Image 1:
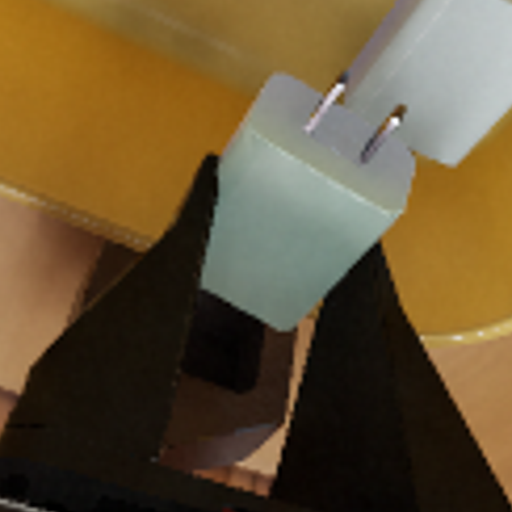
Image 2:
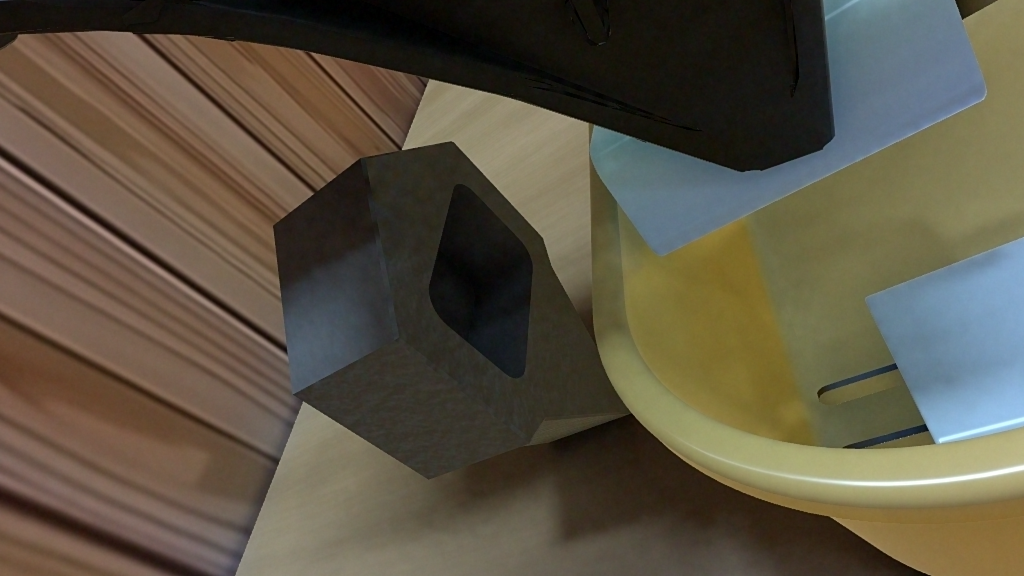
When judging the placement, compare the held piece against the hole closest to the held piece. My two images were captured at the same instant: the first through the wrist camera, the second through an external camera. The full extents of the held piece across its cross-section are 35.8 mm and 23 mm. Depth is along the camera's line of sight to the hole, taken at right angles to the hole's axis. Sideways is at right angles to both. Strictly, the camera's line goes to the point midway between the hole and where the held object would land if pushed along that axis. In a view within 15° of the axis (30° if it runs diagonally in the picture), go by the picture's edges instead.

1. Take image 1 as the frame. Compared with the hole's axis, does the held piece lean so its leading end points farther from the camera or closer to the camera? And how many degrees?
0°

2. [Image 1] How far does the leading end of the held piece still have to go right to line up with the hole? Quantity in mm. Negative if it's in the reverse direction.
0.1

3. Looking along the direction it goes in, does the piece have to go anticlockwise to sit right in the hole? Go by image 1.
Yes

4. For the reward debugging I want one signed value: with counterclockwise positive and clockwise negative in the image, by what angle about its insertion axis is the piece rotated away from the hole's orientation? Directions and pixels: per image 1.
-10°

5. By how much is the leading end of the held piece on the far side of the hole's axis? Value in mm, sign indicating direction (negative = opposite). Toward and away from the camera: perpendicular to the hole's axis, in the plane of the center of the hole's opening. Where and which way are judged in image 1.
-4.9

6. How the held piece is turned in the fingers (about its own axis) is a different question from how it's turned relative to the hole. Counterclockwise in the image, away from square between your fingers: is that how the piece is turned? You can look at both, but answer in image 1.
No

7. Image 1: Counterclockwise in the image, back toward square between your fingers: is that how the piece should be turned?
Yes
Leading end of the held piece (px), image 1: (240, 267)
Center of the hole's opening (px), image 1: (194, 329)
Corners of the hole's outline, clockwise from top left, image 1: (135, 262), (267, 313), (254, 399), (110, 347)
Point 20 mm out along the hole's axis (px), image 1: (222, 292)
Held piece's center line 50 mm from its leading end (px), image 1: (342, 133)
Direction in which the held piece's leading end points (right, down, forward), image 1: [-0.44, 0.56, 0.70]
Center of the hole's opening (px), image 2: (488, 275)
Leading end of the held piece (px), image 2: (628, 168)
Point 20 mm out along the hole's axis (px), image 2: (565, 233)
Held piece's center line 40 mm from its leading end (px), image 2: (860, 33)
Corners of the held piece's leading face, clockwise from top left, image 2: (600, 85), (659, 174), (662, 267), (585, 159)
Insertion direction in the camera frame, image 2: [-0.78, 0.41, 0.47]
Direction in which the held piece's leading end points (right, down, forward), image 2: [-0.78, 0.41, 0.48]
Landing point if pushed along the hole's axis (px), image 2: (475, 256)
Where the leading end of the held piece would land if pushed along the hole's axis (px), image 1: (184, 340)

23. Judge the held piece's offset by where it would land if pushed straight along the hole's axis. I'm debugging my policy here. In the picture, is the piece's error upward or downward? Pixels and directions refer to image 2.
Upward

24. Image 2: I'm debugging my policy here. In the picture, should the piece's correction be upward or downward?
Downward
